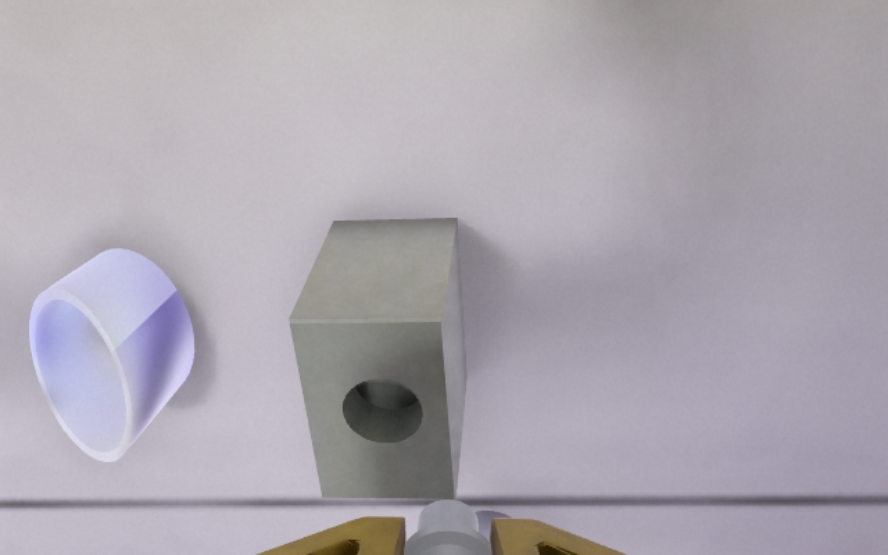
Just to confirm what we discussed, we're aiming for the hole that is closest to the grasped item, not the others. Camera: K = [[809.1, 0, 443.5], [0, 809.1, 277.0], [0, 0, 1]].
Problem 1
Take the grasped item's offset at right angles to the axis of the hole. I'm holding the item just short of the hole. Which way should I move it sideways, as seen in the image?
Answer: Left.

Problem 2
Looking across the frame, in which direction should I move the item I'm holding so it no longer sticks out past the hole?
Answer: To the left.

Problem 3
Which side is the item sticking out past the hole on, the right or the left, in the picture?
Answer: right

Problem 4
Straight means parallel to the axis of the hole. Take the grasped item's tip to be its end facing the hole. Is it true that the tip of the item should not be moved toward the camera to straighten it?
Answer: No

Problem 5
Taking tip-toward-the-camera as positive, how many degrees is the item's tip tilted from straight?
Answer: -4 degrees

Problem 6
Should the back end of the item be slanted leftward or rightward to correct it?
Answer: It should be slanted leftward.
